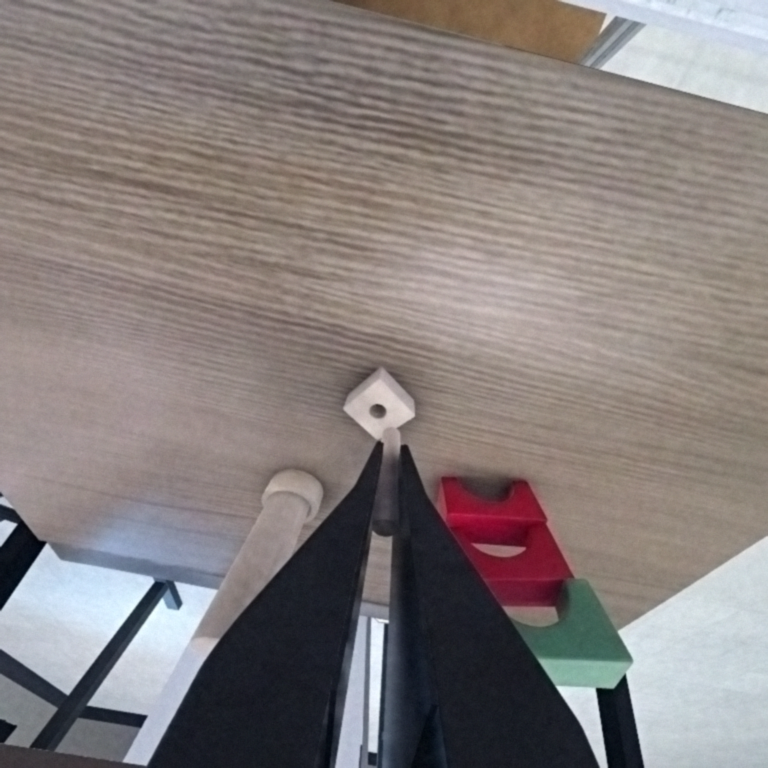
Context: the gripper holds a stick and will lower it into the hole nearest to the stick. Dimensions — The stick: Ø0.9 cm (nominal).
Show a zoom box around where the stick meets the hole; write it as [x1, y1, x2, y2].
[340, 370, 470, 500]
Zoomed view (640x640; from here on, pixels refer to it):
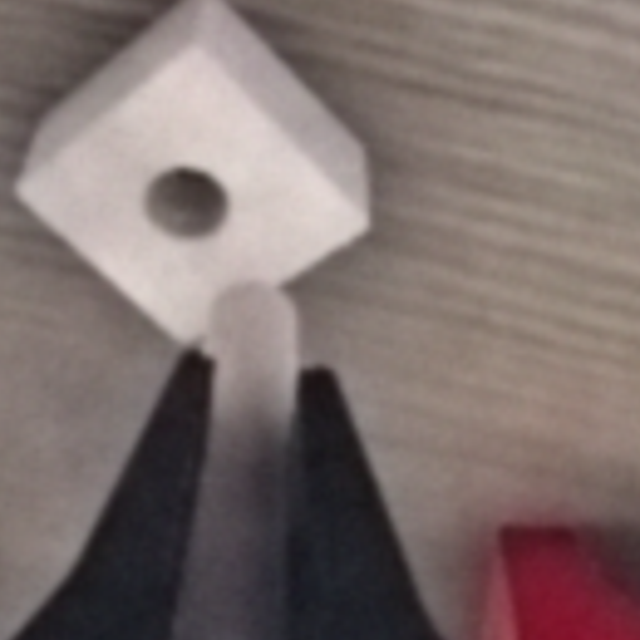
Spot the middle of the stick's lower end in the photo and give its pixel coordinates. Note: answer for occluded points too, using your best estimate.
(252, 315)
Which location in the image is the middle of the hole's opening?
(185, 206)
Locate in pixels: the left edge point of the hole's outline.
(143, 201)
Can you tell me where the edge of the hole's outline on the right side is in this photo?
(228, 211)
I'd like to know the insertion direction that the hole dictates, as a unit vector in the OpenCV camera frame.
[0.07, -0.46, 0.88]
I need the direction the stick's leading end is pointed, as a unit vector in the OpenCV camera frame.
[0.07, -0.45, 0.89]
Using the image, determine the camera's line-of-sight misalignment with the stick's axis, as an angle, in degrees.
38
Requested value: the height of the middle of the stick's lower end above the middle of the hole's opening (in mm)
16.1
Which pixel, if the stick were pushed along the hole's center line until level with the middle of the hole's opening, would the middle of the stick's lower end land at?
(258, 223)
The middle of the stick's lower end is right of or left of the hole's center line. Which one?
right
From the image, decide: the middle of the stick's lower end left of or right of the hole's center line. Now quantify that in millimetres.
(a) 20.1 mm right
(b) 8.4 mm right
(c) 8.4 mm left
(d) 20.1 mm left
b
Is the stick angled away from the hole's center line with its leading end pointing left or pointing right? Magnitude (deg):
0°
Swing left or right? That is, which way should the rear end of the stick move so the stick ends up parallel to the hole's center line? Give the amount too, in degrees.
0°
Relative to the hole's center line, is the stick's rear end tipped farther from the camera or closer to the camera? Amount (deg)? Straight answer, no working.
1° closer
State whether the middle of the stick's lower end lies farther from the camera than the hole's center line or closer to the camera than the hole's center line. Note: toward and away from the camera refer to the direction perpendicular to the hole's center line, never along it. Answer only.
farther
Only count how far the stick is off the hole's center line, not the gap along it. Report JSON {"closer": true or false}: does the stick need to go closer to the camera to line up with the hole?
{"closer": true}
